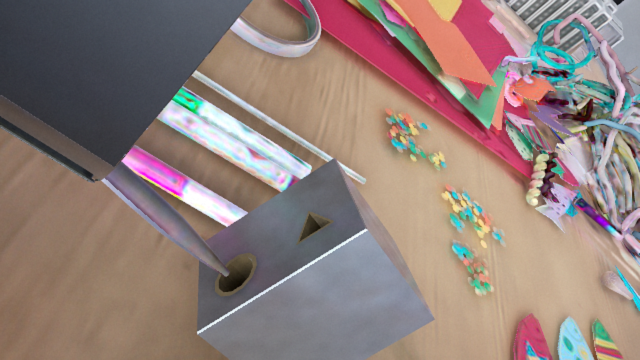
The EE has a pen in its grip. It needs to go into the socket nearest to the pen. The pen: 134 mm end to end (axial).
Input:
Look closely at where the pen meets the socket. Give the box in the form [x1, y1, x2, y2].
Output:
[140, 190, 270, 320]
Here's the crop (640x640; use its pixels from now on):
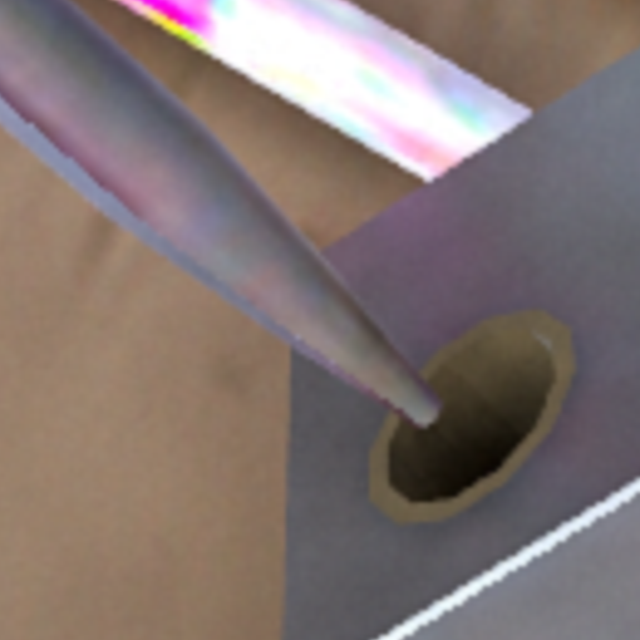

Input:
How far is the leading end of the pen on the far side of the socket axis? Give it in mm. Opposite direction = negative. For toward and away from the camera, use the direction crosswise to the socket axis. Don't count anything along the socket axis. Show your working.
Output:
Leading end at (427, 412), socket at (470, 413)
Gap along the axis ≈ 0.8 mm
Pushed straight in, it lands at (436, 421)
Its miss has a component of 19.0 px to the far side
Scale that way ≈ 9.61 px/mm
Offset = 19.0 / 9.61 = 2.0 mm
=> 2.0

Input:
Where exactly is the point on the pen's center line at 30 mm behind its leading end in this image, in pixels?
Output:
(51, 75)

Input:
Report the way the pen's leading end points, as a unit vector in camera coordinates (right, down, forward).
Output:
[0.53, 0.67, 0.52]

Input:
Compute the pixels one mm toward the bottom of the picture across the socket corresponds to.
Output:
18.3

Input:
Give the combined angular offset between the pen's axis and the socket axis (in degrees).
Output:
1°
